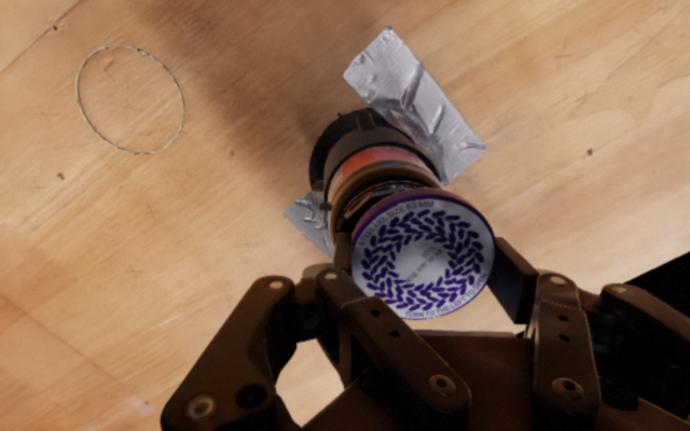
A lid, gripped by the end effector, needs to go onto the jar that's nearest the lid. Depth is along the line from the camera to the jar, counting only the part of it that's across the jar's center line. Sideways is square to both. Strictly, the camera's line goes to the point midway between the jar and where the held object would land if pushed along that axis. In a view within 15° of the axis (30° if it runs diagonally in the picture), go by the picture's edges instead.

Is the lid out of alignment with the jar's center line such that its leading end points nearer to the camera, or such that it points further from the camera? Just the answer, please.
Nearer
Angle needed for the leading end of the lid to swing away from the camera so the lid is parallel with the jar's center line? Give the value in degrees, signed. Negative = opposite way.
+2.2
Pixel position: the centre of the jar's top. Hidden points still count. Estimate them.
(398, 248)
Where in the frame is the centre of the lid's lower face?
(418, 252)
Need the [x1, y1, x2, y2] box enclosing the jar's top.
[337, 190, 459, 298]
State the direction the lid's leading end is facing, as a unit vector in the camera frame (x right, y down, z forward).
[0.01, -0.44, 0.90]
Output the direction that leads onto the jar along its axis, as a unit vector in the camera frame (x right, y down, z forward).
[-0.02, -0.39, 0.92]
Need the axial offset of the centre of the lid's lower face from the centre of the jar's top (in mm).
5 mm
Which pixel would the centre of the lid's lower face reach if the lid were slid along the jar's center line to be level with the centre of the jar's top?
(415, 246)
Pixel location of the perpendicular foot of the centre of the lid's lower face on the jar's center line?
(400, 253)
